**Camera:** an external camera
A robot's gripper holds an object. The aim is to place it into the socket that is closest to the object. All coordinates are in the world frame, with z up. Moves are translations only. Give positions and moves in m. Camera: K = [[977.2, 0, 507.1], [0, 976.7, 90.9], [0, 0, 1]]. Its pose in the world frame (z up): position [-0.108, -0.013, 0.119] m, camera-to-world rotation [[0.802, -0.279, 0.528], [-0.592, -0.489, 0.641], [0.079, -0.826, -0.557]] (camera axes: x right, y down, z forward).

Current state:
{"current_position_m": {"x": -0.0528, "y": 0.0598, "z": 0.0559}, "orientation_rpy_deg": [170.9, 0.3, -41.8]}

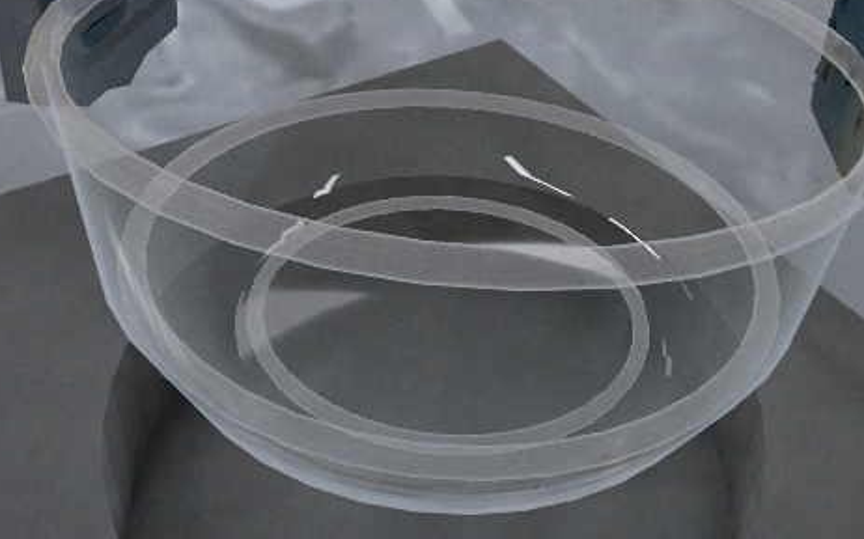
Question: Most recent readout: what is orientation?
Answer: [170.9, 0.3, -41.8]
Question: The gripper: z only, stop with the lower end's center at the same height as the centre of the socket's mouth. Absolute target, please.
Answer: {"x": -0.0528, "y": 0.0598, "z": 0.0464}
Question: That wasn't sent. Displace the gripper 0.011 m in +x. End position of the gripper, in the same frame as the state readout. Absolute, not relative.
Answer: {"x": -0.0418, "y": 0.0598, "z": 0.0559}
